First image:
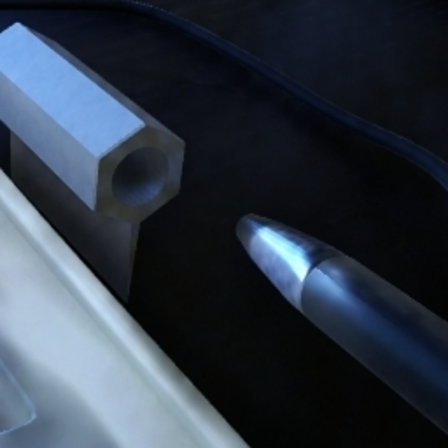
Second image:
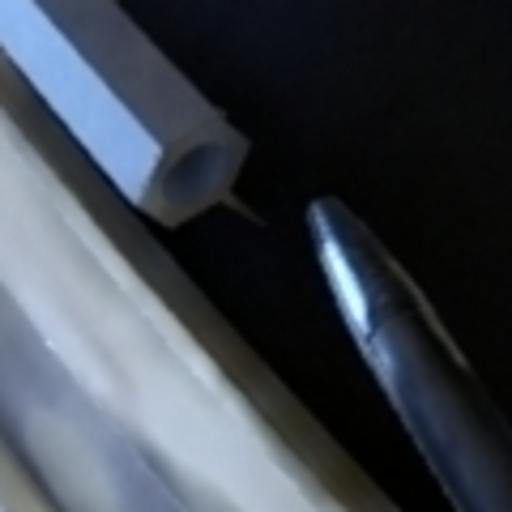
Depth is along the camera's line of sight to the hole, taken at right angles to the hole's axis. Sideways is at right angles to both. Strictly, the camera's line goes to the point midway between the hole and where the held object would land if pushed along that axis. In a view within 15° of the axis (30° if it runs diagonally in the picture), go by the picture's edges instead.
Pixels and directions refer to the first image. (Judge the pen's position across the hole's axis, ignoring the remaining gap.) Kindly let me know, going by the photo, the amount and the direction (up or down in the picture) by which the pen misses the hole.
Up, 4 mm
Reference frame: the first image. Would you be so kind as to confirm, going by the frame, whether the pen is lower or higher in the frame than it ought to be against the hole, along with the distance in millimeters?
Higher, 4 mm
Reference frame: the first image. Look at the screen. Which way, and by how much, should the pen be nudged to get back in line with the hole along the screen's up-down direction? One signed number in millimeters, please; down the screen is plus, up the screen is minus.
+4 mm
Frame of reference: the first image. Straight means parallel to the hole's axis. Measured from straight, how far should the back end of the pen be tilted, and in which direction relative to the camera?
13°, away from the camera
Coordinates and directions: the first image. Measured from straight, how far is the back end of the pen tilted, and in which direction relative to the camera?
13°, toward the camera
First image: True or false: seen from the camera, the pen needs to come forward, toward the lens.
True
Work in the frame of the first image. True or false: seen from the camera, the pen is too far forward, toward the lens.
False
